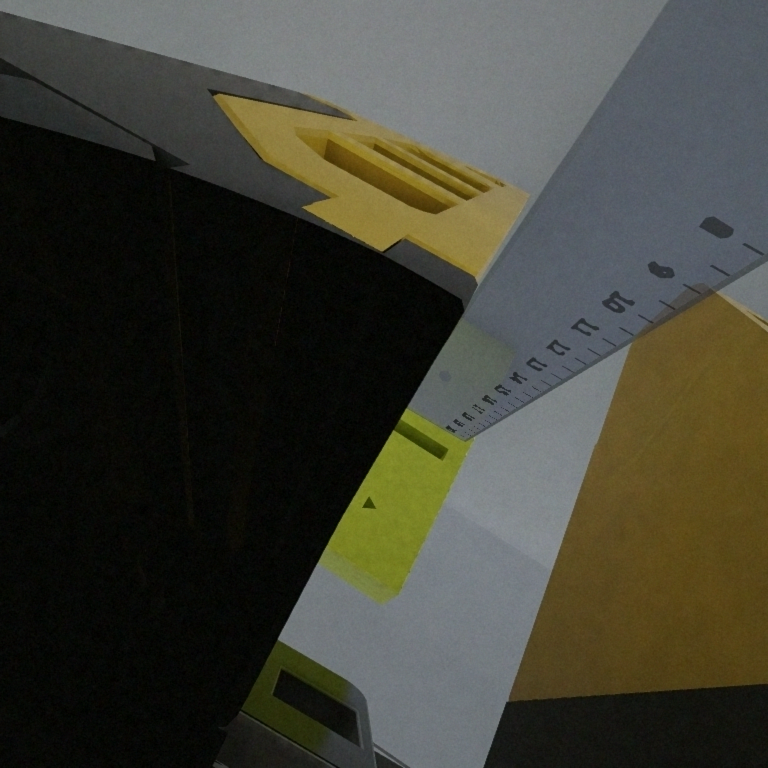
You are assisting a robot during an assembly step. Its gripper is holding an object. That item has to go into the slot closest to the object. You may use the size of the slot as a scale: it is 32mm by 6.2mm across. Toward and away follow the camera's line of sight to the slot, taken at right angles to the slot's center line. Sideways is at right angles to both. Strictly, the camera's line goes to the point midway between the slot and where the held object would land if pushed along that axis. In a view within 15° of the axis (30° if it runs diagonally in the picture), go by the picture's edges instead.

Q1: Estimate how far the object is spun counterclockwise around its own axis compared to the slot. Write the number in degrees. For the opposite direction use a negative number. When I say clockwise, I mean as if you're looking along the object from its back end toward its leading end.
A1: 2.7
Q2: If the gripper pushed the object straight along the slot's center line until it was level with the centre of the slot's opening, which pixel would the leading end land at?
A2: [420, 439]
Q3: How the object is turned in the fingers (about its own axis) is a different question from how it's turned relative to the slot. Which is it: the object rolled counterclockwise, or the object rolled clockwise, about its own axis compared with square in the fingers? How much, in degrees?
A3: clockwise, 0.7°
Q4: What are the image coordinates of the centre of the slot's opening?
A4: [411, 433]
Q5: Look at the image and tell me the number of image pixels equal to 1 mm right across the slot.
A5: 2.5
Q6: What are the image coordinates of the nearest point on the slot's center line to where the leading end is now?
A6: [424, 414]
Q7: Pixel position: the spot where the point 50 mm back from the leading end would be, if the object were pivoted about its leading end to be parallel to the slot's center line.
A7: [494, 340]
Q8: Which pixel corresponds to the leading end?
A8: [433, 421]
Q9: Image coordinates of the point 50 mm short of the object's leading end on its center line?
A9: [476, 381]
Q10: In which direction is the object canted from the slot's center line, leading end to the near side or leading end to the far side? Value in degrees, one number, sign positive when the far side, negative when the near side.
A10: 16.9
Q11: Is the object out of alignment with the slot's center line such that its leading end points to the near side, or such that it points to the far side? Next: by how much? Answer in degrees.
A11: far side, 16.9°
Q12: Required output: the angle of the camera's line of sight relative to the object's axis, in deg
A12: 18.6°
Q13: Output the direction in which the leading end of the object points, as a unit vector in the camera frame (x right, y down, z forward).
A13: [-0.13, 0.29, 0.95]
